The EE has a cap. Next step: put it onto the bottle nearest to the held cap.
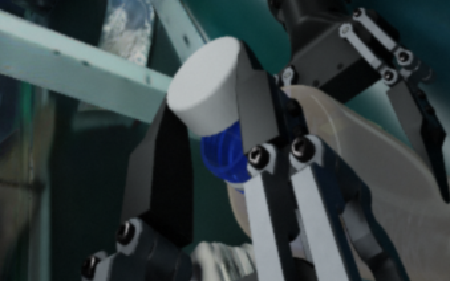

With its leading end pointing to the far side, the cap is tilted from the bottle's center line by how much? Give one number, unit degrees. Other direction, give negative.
-5
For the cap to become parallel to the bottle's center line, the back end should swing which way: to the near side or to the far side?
near side
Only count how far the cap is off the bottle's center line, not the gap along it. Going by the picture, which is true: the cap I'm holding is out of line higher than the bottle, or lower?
higher
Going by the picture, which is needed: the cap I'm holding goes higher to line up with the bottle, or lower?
lower
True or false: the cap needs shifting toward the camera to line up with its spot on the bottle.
False
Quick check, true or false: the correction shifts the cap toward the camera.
False
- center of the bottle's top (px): (225, 133)
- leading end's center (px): (225, 96)
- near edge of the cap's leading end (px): (251, 105)
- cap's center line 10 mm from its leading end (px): (210, 79)
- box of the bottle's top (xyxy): [200, 96, 252, 173]
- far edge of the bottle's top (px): (205, 122)
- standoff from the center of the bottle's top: 8.5 mm
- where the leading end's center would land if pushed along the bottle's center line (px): (241, 104)
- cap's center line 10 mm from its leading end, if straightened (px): (206, 86)
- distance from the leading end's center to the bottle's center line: 12.9 mm
